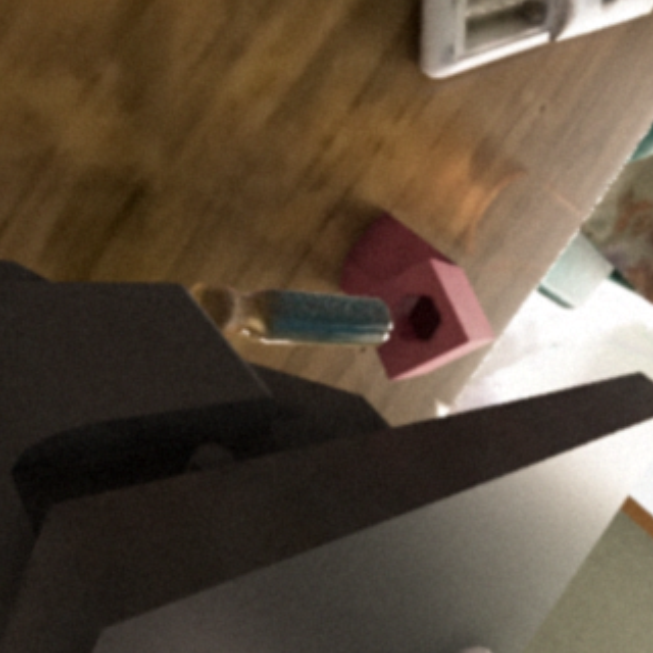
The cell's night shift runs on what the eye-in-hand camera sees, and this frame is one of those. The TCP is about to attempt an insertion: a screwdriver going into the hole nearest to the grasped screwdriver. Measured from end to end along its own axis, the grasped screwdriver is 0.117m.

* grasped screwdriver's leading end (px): [381, 322]
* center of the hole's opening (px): [415, 318]
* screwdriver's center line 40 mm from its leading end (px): [253, 314]
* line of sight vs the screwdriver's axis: 48°
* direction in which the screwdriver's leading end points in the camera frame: [0.74, 0.18, 0.64]
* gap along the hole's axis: 24.1 mm
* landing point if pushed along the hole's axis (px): [409, 322]
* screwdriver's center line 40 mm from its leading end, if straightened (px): [315, 323]

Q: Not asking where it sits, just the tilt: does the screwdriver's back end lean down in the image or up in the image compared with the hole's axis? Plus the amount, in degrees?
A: up, 3°

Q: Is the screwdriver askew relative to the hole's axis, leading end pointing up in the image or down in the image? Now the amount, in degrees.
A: down, 3°

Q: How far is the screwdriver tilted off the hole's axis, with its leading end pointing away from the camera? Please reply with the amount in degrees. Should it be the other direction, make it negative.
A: -27

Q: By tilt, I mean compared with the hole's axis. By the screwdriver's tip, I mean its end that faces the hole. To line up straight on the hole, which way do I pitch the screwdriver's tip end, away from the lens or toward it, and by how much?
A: Away from the lens, 27°

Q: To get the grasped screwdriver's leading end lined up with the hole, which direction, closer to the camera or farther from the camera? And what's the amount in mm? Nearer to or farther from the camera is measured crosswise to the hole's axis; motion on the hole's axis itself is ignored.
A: closer, 2.1 mm

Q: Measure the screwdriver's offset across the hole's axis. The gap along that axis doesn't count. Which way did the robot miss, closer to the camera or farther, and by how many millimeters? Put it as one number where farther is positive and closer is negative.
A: +2.1 mm

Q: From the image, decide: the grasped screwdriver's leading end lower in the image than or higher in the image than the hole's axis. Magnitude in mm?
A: lower, 1.4 mm
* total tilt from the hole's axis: 27°
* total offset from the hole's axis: 2.6 mm
